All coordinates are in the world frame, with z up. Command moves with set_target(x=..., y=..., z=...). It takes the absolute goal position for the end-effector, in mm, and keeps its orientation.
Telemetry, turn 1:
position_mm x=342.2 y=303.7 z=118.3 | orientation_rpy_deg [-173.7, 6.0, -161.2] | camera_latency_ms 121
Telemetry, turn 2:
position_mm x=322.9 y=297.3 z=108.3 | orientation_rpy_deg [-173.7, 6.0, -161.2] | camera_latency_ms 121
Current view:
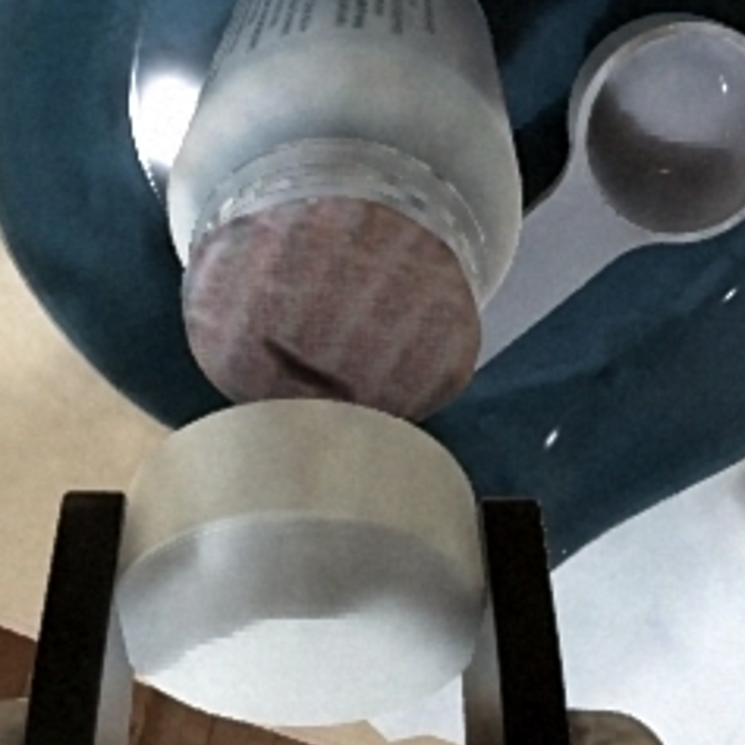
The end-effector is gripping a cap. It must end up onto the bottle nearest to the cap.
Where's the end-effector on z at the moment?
108.3 mm
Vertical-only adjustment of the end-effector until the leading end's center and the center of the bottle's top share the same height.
set_target(x=322.9, y=297.3, z=94.5)
